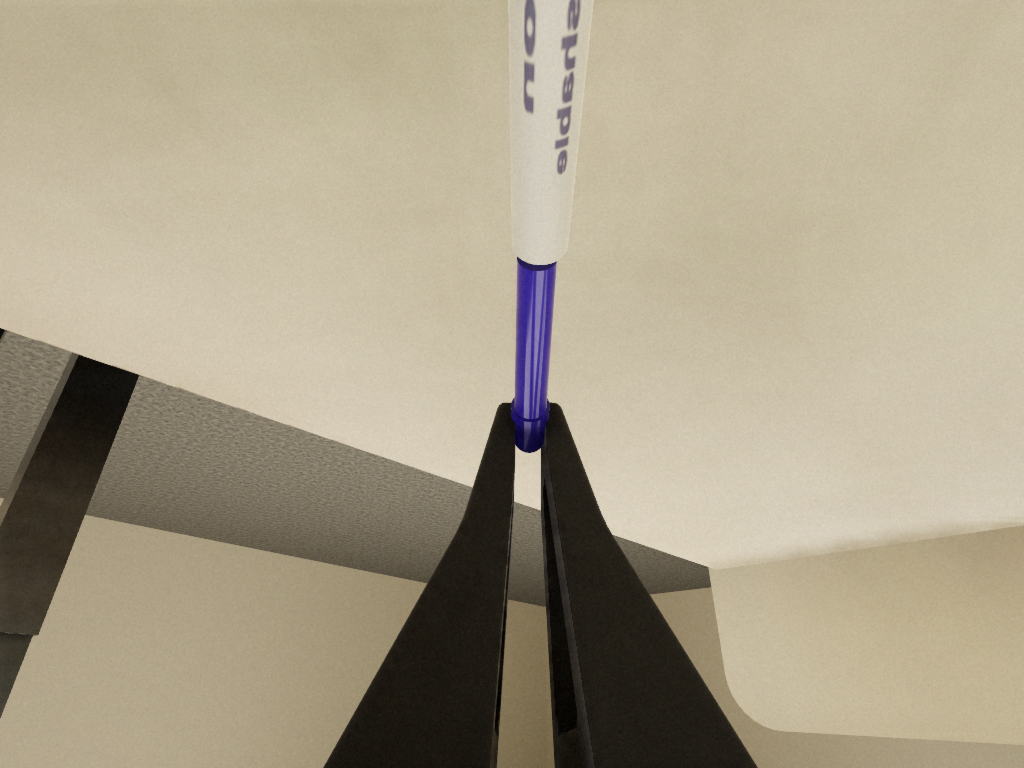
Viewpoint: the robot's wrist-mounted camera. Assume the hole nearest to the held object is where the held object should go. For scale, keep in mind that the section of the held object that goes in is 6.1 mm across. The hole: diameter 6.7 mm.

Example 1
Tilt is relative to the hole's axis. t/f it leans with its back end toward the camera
true
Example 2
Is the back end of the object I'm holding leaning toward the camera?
Yes.
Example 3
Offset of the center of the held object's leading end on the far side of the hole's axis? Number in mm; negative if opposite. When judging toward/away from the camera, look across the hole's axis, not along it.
-1
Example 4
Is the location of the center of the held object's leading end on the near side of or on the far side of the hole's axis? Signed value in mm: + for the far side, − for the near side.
-1
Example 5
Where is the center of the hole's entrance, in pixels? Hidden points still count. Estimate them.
[539, 243]
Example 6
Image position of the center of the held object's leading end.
[537, 258]
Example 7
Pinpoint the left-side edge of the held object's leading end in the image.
[516, 257]
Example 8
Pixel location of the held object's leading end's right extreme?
[557, 258]
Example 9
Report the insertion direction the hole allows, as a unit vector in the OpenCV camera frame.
[-0.01, -0.50, -0.87]
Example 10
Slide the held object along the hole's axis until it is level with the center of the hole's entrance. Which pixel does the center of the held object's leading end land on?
[537, 247]
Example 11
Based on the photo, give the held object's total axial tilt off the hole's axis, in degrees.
9°
